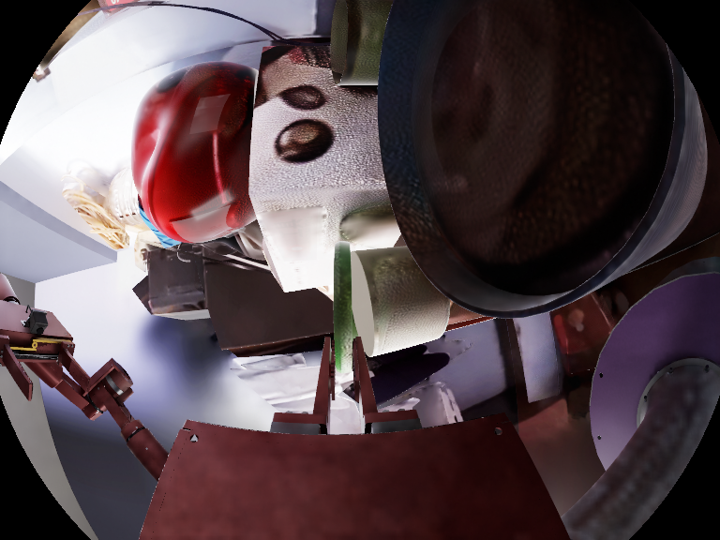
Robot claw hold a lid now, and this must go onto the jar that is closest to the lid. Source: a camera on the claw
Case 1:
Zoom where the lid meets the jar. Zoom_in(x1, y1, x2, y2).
zoom_in(190, 160, 460, 430)
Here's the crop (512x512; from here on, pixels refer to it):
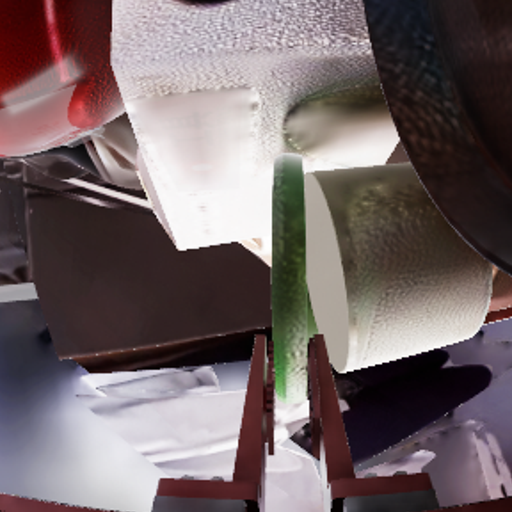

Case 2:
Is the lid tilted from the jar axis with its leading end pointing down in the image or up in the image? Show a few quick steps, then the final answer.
Leading end at (302, 278)
10 mm back along its center line: (281, 278)
If it were straight, that would be at (282, 281)
The difference has a component of 3.1 px up in the image
At about 2.07 px/mm, that's 3.1 / 2.07 = 1.5 mm
Its rear end leans asin(1.5 / 10) = 9° that way, so its leading end points down in the image
Answer: Down

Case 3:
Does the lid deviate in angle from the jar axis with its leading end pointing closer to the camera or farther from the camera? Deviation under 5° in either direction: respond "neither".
Closer

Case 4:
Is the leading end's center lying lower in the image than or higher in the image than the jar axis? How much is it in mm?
Lower, 1.3 mm

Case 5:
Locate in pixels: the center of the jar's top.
(320, 273)

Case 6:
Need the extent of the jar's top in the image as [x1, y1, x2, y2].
[299, 171, 349, 373]

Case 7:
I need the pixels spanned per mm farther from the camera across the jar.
0.3

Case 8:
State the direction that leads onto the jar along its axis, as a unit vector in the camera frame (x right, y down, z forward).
[0.97, -0.14, 0.20]

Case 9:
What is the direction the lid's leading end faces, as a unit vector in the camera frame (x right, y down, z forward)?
[1.00, -0.01, 0.07]

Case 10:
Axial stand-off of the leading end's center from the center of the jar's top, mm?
14.4 mm

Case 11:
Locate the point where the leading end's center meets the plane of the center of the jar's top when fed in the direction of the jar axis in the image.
(331, 273)

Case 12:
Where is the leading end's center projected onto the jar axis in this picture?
(294, 277)

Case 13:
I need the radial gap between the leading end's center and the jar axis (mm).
29.6 mm
